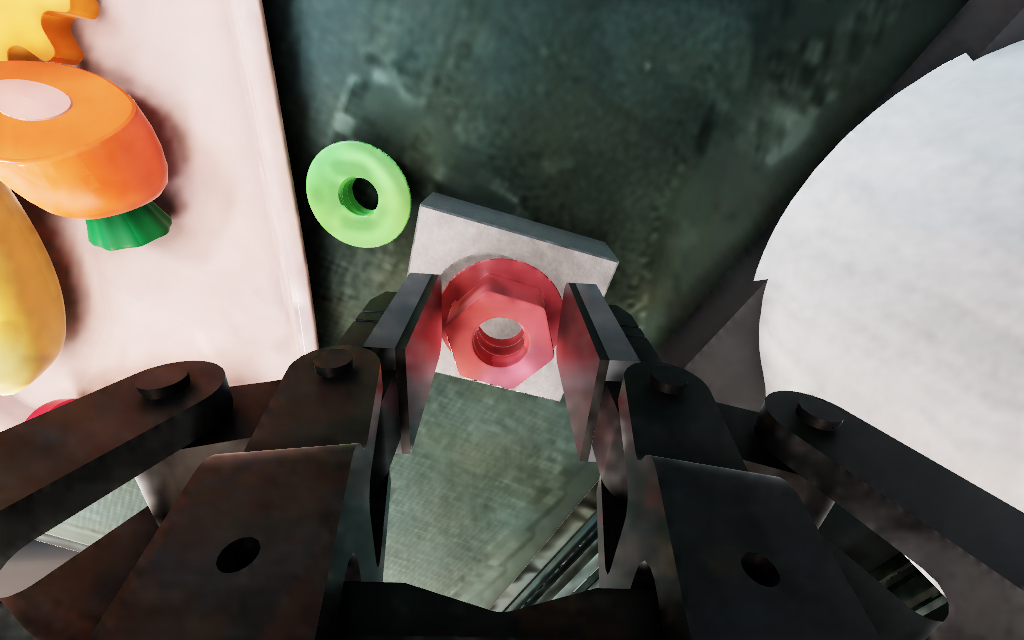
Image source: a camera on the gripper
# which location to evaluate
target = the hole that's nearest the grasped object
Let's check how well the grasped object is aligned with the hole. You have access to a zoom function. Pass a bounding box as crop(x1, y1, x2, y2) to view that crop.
crop(330, 110, 670, 450)
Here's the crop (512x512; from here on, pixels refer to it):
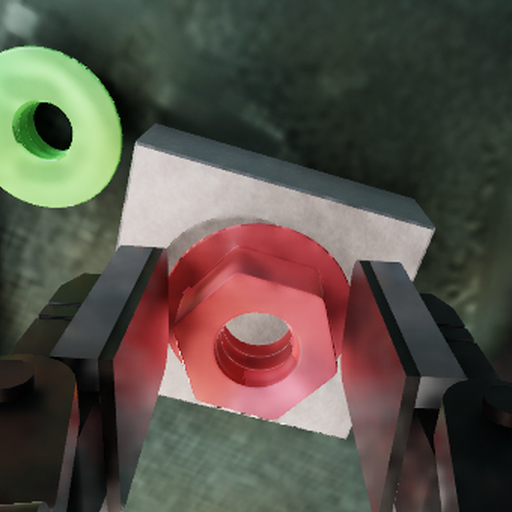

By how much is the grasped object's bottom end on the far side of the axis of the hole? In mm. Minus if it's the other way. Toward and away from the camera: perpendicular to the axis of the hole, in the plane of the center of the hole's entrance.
-10.8

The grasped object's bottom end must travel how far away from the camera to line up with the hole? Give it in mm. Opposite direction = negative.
10.8

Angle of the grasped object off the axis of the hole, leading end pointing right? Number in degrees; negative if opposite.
-0.8

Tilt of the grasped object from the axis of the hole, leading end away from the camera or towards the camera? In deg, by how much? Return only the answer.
Away, 0.8°

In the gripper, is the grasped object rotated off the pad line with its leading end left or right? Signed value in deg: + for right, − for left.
0.1
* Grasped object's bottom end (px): [257, 314]
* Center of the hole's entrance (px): [238, 300]
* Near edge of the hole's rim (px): [246, 215]
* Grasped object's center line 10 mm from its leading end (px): [257, 341]
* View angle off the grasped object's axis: 25.5°
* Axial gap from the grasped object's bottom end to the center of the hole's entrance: 28.0 mm
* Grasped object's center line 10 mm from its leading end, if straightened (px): [256, 342]
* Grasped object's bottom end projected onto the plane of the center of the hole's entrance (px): [260, 257]
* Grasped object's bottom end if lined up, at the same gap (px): [230, 365]
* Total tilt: 1.1°
